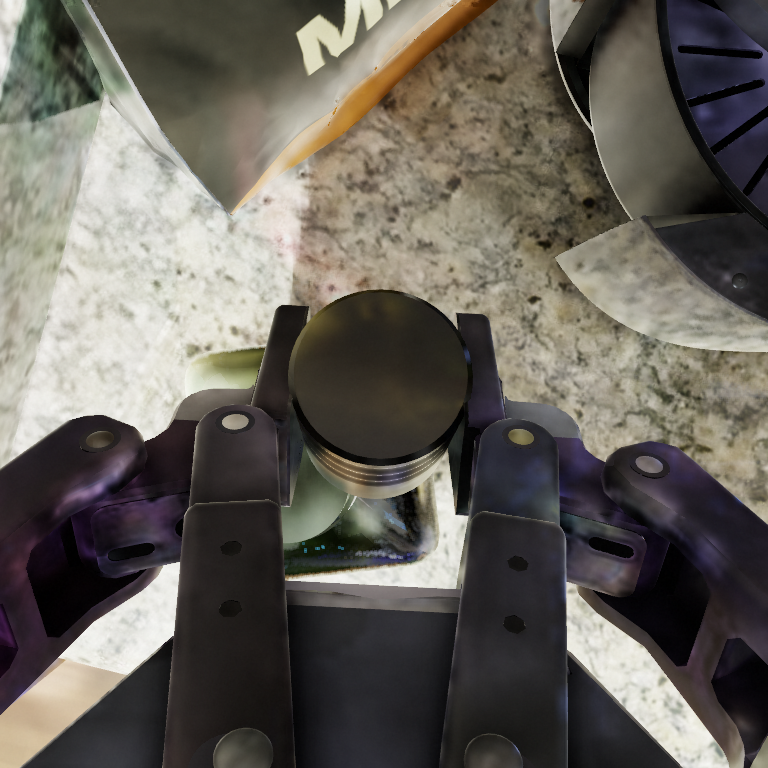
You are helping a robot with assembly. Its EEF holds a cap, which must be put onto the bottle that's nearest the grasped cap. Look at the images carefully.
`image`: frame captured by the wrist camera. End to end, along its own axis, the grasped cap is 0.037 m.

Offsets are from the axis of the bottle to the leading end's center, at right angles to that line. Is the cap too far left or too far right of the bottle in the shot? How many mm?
Right, 19.5 mm

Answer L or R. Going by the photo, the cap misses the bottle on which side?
R

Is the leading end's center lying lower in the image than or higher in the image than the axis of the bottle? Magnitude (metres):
Higher, 0.0118 m

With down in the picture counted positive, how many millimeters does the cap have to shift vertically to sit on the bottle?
11.8 mm

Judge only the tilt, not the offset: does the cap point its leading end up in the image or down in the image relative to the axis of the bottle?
Down

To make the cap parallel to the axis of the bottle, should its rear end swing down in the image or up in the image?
Down

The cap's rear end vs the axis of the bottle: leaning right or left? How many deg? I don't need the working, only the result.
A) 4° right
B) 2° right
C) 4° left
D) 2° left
B

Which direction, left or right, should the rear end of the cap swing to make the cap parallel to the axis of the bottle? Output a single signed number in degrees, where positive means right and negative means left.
-2

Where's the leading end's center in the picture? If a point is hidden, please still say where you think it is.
(376, 425)

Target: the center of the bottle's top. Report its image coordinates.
(286, 479)

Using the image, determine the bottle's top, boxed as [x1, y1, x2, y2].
[222, 416, 349, 543]

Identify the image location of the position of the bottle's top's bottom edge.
(285, 543)

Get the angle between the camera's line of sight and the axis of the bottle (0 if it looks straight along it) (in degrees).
9°

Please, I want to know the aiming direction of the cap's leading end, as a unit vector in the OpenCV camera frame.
[-0.03, 0.29, 0.96]

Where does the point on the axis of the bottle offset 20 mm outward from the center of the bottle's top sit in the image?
(273, 490)

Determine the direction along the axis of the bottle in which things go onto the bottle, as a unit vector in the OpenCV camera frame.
[-0.01, 0.02, 1.00]

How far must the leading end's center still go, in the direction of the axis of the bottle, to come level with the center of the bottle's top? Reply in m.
Can't tell exactly when looking along the axis: roughly 0.0010 to 0.0190 m. A look from the side would help.

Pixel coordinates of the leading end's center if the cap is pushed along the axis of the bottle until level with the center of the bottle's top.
(376, 425)

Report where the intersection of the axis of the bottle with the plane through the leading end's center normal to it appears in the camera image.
(283, 482)
